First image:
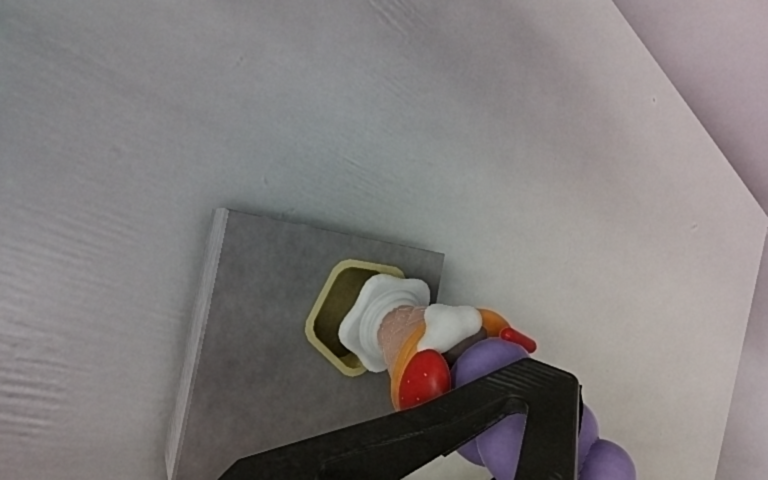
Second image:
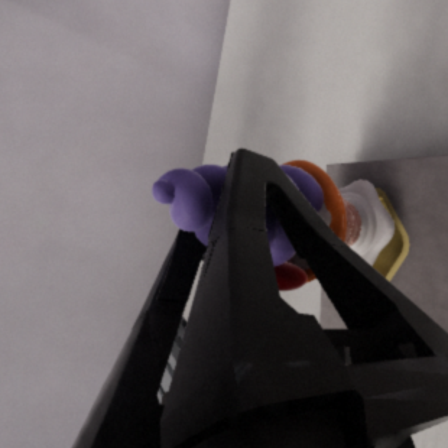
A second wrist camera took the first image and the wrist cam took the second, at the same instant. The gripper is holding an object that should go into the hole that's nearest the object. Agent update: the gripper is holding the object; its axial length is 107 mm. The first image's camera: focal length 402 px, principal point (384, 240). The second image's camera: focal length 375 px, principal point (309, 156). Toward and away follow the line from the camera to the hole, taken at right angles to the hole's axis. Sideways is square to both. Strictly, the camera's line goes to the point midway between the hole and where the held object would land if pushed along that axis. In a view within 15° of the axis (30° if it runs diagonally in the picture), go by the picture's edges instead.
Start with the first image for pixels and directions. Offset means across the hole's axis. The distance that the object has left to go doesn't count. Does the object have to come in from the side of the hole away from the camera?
Yes

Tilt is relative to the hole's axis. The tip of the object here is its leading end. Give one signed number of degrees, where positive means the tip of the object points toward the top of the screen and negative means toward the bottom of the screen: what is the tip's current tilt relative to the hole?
9

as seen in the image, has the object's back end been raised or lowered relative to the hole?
it's been lowered.
